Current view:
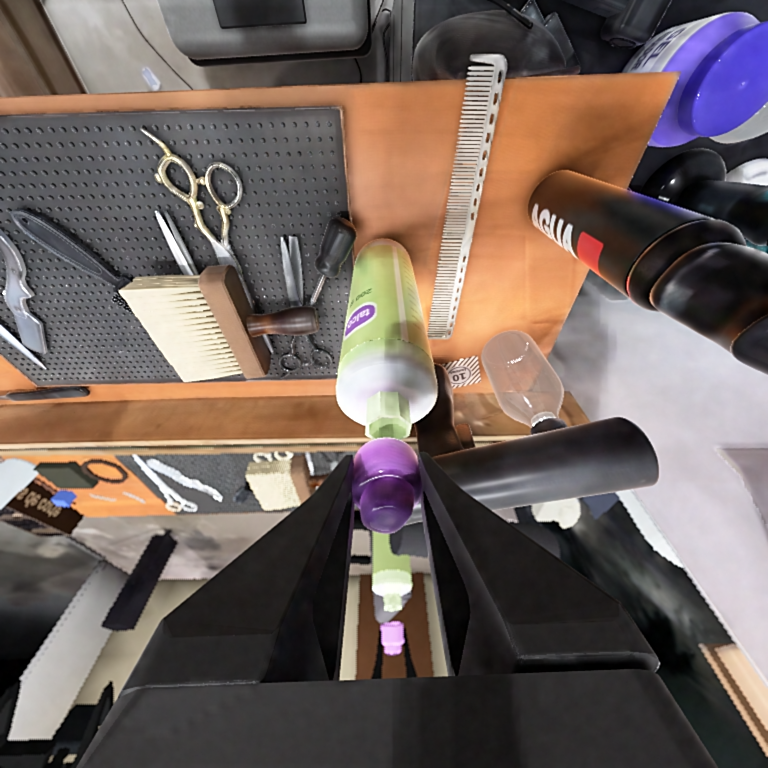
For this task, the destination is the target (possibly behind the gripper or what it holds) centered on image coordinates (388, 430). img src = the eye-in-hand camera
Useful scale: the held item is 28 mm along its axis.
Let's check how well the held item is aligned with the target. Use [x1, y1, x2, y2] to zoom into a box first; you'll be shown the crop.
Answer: [260, 350, 470, 560]
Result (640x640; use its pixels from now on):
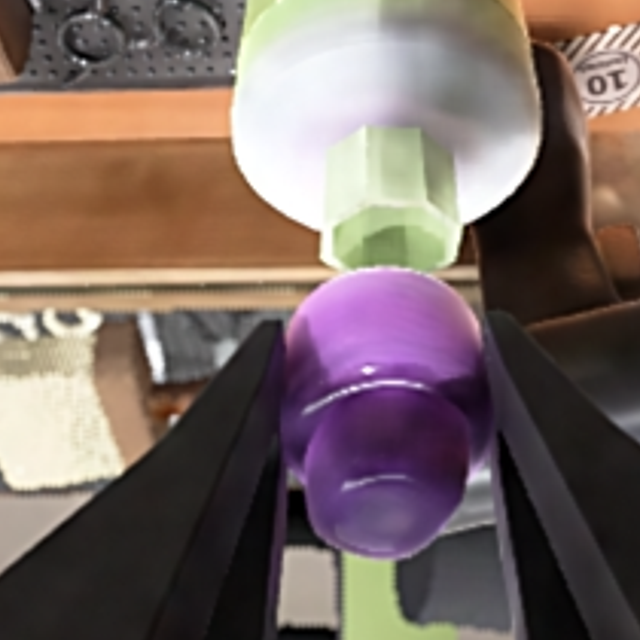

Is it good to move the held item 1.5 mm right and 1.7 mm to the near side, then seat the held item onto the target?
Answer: No. Swing the held item's tail end 17° to the far side, pivoting on its leading end. Then make that move, and slide it straight on.
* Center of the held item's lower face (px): [382, 342]
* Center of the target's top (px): [390, 243]
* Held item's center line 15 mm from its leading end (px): [387, 424]
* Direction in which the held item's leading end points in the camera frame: [-0.03, -0.45, 0.89]
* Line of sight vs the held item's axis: 42°
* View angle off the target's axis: 53°
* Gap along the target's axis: 15.9 mm
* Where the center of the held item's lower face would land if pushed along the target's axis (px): [380, 250]
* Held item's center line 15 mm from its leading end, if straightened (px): [384, 445]
